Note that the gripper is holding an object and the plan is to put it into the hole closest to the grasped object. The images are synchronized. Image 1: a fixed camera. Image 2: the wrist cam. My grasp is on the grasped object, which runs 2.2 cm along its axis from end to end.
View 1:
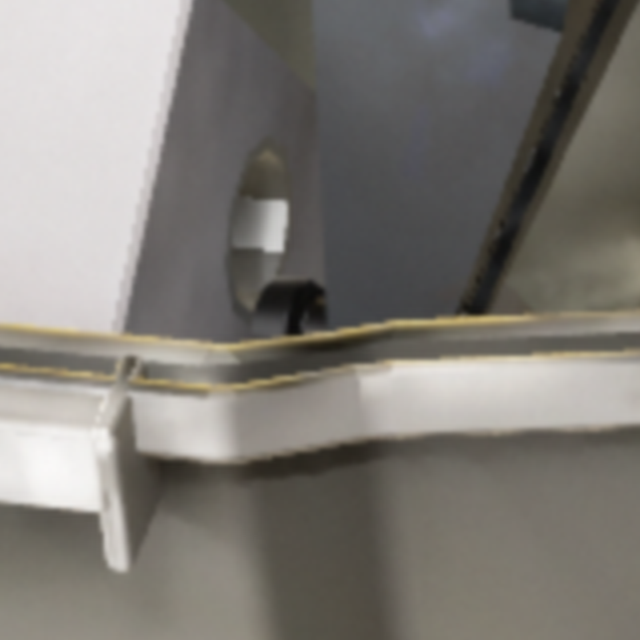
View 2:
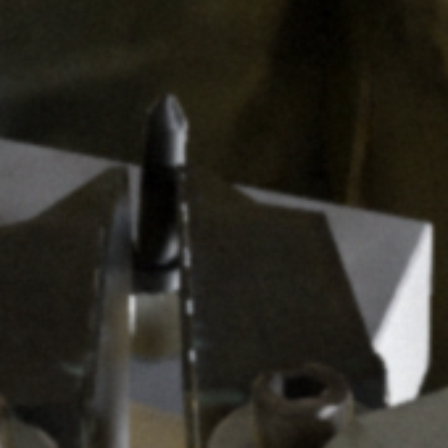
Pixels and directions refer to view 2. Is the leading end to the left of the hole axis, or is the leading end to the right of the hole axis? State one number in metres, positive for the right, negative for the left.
0.000

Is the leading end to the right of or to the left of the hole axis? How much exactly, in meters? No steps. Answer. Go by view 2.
0.000 m

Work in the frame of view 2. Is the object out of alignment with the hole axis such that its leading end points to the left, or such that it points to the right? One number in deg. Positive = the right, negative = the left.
-6

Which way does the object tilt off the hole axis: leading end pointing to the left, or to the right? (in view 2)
left

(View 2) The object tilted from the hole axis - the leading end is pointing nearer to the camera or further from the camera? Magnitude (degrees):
further, 1°

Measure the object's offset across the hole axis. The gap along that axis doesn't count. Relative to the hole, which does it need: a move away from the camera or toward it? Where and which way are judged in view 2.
toward

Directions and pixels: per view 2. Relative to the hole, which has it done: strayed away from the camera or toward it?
away

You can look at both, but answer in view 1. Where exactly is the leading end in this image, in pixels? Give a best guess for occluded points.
(271, 325)

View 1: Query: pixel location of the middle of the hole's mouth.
(259, 230)

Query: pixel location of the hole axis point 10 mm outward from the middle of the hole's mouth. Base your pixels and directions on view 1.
(395, 247)

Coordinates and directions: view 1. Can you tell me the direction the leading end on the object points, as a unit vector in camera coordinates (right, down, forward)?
[-0.88, -0.12, 0.46]

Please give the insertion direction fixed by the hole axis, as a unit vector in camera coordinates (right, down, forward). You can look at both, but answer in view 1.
[-0.92, -0.11, 0.37]

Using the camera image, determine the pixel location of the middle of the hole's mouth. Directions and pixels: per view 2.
(156, 322)

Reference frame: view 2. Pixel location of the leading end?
(154, 276)

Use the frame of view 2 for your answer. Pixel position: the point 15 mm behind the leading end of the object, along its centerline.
(162, 154)

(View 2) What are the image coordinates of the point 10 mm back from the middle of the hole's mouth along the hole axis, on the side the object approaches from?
(153, 238)

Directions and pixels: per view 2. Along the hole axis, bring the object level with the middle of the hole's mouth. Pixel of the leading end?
(154, 285)

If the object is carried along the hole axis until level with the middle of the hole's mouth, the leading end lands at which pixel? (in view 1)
(256, 323)
